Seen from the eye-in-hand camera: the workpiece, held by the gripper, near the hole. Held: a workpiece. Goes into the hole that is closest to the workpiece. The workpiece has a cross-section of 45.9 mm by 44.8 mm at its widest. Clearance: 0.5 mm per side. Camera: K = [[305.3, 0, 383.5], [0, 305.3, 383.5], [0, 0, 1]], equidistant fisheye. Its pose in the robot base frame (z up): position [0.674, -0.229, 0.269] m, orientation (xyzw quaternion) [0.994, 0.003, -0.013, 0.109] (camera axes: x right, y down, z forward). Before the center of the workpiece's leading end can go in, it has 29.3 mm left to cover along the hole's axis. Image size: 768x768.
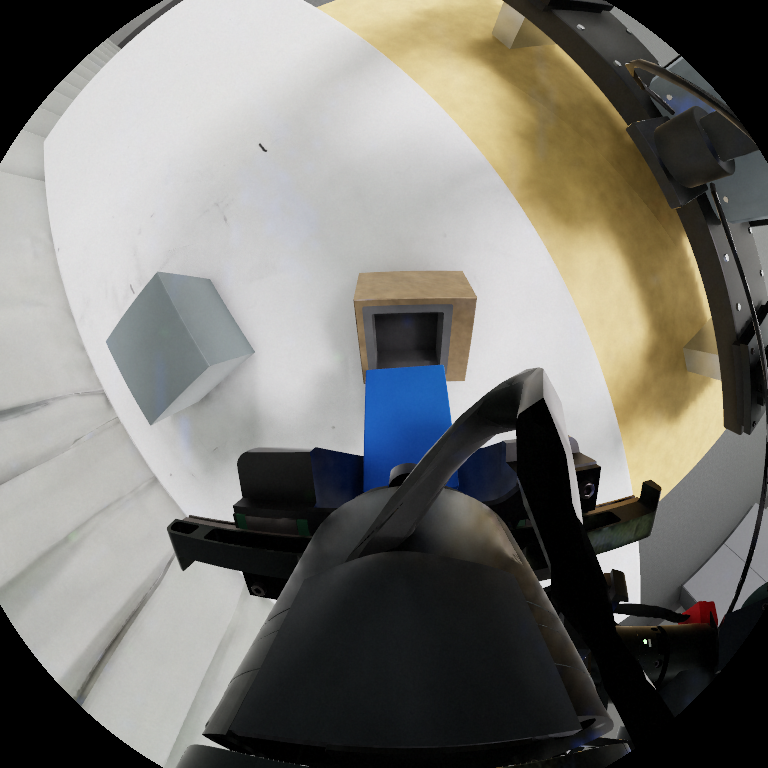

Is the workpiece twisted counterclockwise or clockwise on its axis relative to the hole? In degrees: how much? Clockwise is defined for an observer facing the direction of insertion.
4 deg counterclockwise
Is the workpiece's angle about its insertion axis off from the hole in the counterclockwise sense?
Yes.
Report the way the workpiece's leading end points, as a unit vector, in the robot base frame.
[-0.03, 0.69, -0.72]
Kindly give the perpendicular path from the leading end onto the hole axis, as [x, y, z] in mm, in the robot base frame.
[1.8, 12.2, 7.1]
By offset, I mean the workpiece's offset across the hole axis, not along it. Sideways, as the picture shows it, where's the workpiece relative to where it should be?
Too far left
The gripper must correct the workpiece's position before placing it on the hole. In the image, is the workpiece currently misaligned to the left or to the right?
To the left
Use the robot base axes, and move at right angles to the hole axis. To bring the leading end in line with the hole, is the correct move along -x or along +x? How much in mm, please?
1.8 mm +x
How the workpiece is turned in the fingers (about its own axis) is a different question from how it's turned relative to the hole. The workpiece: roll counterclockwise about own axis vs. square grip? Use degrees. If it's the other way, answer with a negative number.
1
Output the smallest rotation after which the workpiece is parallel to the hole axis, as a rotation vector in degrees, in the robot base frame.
[-14, -1, 0]
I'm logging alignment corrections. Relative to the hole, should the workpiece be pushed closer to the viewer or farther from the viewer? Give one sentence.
It should be pushed closer to the viewer.
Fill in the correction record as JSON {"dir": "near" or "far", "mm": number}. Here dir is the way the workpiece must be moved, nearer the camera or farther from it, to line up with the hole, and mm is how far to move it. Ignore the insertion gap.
{"dir": "near", "mm": 13.8}
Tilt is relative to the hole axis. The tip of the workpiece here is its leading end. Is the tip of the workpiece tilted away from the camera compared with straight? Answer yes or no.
no
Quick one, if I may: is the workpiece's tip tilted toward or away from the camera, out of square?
Toward
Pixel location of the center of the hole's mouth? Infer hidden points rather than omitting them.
(408, 343)
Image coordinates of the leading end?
(406, 388)
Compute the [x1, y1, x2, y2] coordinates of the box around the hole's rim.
[371, 312, 444, 370]
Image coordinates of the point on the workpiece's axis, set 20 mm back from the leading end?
(408, 416)
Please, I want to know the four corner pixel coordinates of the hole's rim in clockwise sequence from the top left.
(371, 314), (444, 312), (439, 368), (376, 370)
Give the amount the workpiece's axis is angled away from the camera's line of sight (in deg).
57
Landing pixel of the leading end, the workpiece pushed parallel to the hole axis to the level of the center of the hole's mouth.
(404, 359)
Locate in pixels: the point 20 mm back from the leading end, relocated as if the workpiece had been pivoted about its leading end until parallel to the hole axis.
(408, 412)
